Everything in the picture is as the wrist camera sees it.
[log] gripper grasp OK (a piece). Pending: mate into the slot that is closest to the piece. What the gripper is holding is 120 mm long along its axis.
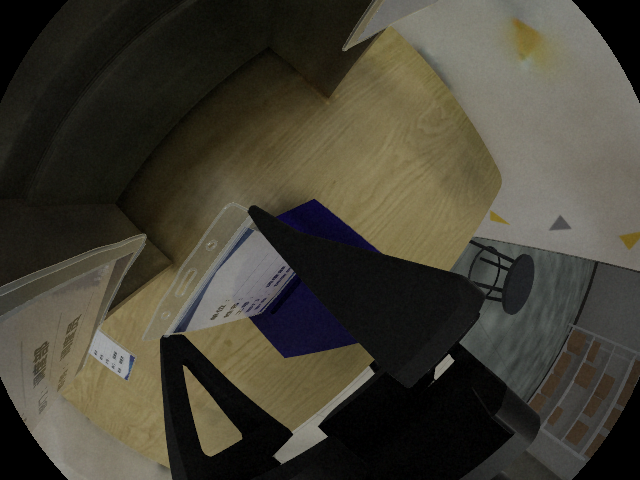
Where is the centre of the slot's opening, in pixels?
[298, 281]
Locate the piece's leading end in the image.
[289, 281]
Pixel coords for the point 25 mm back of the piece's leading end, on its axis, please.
[276, 281]
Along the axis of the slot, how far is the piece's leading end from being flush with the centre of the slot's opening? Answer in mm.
7.1 mm
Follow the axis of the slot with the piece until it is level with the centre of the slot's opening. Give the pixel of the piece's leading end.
[293, 281]
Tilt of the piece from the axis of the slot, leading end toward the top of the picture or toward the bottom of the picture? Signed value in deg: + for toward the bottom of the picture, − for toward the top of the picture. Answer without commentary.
+1
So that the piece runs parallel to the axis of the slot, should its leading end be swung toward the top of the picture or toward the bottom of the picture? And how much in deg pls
1° up
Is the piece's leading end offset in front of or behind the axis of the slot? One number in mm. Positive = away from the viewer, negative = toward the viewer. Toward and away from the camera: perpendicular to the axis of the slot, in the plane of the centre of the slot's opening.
+4.3
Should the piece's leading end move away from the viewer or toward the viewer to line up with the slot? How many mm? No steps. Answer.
4.3 mm toward
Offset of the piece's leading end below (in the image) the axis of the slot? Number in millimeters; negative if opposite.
-1.0
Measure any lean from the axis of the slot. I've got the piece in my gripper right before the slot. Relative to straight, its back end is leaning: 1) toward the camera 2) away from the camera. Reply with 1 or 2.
1
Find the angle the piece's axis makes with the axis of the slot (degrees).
7
